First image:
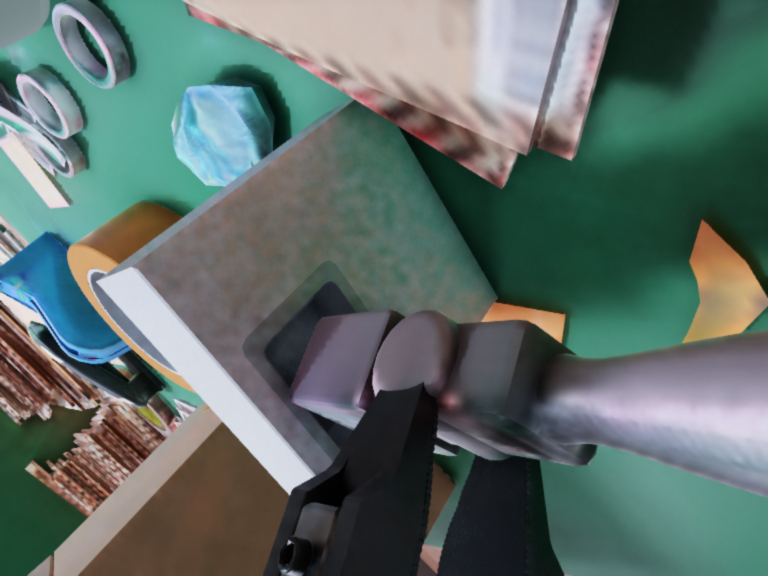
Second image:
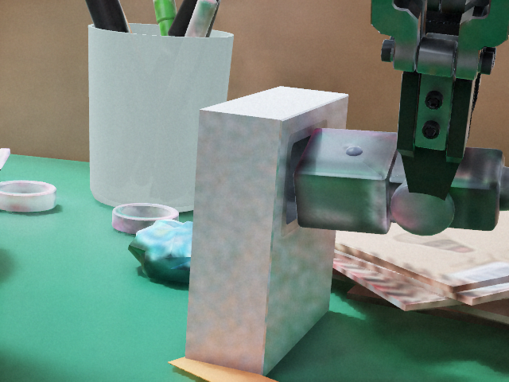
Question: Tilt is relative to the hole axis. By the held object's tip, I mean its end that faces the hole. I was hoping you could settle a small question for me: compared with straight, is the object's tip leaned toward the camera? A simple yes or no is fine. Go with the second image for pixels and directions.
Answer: Yes
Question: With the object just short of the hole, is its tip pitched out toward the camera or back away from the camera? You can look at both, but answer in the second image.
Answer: Out toward the camera
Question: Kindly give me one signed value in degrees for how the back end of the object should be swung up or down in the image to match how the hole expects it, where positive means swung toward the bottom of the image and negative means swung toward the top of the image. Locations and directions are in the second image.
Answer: +4°
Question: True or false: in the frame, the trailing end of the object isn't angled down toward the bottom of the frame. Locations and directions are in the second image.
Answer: True
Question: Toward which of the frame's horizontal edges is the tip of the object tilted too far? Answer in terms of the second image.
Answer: Toward the bottom edge
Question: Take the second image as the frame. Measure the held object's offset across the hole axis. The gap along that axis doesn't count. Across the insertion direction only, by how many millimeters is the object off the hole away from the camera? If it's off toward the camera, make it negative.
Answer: -4.6 mm
